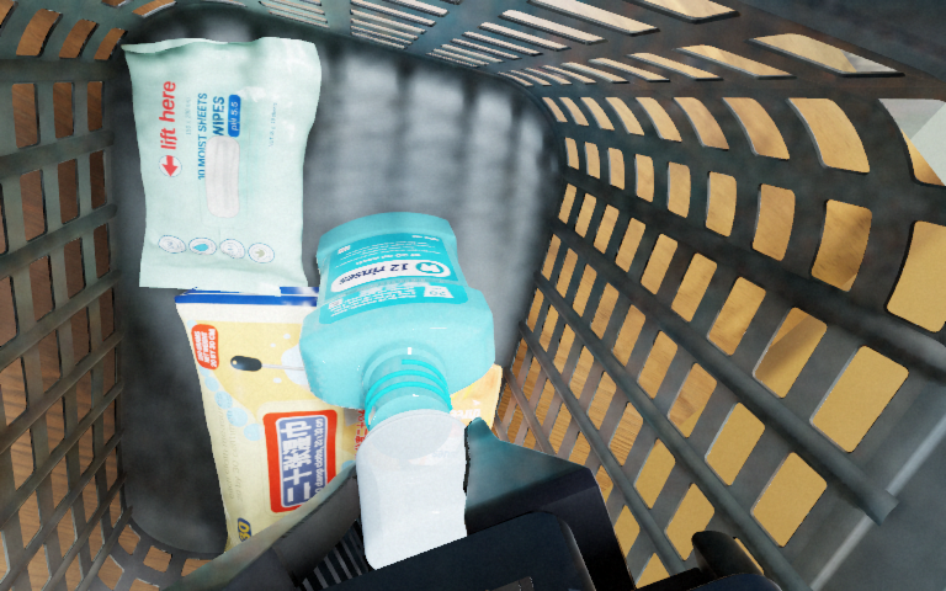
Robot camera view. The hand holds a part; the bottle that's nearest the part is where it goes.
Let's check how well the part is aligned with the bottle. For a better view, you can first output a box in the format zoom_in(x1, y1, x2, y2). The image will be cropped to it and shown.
zoom_in(270, 310, 530, 570)
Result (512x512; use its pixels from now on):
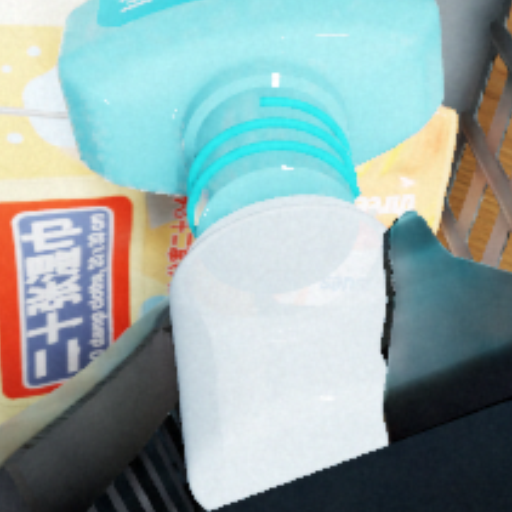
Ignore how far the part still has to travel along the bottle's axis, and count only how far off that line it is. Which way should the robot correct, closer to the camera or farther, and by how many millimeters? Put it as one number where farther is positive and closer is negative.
+3 mm
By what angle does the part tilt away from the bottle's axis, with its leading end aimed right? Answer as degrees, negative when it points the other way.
-2
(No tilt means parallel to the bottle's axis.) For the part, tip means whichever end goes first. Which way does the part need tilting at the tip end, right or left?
Right
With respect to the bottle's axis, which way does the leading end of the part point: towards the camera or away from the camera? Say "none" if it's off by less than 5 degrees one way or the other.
towards
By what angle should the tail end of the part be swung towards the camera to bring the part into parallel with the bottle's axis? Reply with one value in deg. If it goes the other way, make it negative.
13
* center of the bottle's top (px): (279, 236)
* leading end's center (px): (283, 259)
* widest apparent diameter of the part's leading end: 201 px
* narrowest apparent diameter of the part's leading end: 116 px
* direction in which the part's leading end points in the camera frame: [-0.24, -0.62, 0.75]
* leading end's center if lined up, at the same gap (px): (284, 274)
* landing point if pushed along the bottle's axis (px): (278, 222)
